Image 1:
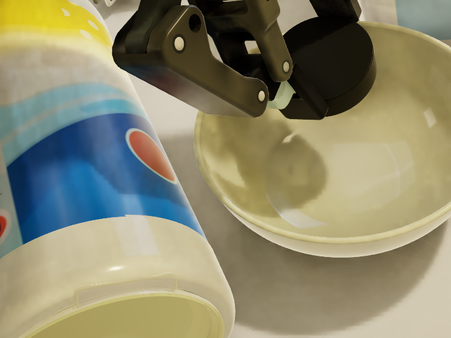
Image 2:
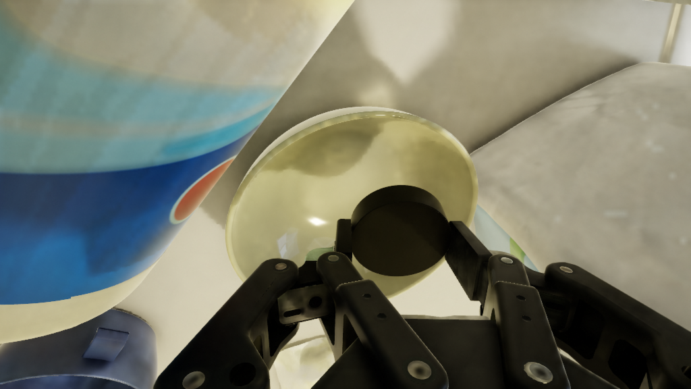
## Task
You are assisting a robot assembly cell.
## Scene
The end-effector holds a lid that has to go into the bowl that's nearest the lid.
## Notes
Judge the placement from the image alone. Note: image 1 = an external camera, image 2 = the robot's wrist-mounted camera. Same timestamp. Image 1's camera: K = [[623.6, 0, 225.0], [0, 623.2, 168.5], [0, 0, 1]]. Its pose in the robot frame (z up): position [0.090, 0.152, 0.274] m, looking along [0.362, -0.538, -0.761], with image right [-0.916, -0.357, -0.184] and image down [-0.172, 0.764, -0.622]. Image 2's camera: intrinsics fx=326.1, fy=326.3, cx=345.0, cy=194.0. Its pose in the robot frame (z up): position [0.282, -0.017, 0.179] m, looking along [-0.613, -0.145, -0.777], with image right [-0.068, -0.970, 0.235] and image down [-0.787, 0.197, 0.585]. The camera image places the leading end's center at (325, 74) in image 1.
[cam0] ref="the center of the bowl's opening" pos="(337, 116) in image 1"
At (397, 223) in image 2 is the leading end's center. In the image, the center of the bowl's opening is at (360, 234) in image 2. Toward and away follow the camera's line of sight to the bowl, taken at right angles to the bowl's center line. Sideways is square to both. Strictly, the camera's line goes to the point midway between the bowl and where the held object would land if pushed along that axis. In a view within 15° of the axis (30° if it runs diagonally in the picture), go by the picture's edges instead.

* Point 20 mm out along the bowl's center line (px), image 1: (335, 85)
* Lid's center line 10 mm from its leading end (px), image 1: (321, 62)
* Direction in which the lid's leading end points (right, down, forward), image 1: [0.32, 0.43, 0.84]
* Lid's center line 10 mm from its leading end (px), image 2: (399, 236)
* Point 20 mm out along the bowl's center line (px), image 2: (370, 260)
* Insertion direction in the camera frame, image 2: [-0.23, -0.58, 0.78]
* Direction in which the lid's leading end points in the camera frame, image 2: [0.00, -0.57, 0.82]
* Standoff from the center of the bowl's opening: 9 mm
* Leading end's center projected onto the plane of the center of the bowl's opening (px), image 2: (391, 213)
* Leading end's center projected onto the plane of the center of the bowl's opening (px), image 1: (326, 87)
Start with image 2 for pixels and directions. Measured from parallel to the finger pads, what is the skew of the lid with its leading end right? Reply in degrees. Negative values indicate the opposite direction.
0
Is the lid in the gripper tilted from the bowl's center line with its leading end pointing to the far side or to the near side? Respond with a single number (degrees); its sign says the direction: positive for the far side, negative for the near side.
7
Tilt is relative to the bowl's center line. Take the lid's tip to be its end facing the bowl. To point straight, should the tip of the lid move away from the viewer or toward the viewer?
toward
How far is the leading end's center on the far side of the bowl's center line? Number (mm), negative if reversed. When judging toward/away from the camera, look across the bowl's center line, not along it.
-5
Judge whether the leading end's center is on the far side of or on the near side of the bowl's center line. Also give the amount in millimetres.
5 mm to the near side
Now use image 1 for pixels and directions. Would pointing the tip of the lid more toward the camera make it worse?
No
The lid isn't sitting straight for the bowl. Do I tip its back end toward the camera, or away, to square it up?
Away
